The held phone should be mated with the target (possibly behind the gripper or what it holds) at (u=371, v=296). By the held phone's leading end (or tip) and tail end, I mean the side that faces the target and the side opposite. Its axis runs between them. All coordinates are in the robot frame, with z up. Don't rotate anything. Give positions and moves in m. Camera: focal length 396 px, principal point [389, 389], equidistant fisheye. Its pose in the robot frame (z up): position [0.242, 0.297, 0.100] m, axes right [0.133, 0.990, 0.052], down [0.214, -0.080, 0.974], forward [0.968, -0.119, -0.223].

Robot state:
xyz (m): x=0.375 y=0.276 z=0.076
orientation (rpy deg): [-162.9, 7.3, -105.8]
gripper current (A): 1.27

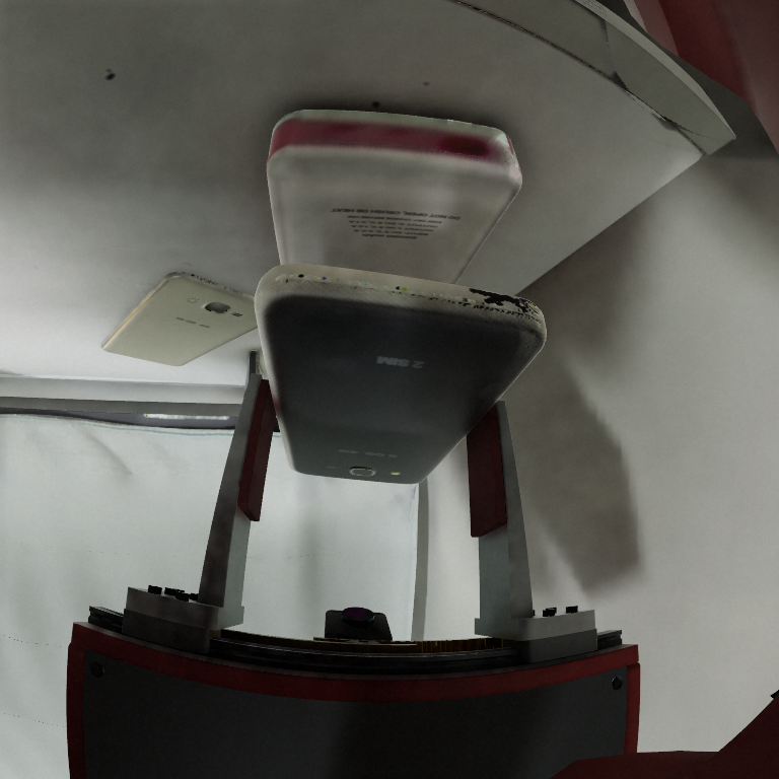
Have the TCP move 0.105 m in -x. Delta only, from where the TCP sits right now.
x=-0.105 y=0.000 z=0.000
